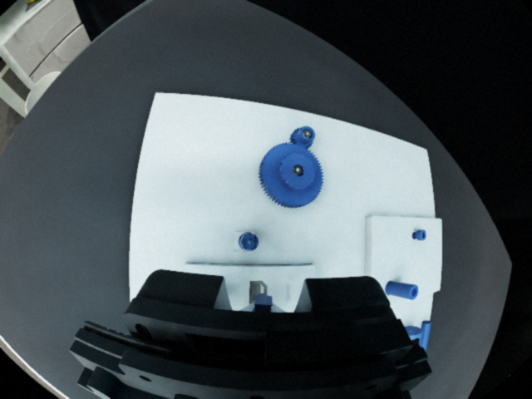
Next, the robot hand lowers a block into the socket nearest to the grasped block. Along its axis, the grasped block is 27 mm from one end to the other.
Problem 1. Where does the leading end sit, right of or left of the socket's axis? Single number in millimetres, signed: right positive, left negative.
0

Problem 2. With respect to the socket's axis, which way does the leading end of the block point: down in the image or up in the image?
Up

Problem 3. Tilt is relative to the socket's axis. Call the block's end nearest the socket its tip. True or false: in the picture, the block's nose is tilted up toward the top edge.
True

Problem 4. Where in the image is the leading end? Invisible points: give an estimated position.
(263, 302)

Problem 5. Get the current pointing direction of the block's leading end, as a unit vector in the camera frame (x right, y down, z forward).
[0.00, 0.05, 1.00]

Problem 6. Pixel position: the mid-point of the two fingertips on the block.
(261, 308)

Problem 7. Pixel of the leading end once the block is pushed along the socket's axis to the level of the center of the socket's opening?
(258, 298)

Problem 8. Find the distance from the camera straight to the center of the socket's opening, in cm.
19.5 cm

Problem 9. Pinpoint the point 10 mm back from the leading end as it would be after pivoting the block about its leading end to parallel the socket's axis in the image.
(266, 306)

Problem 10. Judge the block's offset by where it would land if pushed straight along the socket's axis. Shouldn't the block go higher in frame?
Yes

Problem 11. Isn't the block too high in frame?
No

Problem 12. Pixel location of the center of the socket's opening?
(258, 294)

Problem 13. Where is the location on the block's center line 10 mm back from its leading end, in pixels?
(263, 307)

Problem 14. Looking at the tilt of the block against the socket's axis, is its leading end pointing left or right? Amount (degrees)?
15° right

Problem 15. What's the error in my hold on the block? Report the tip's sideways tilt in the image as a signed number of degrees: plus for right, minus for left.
15°
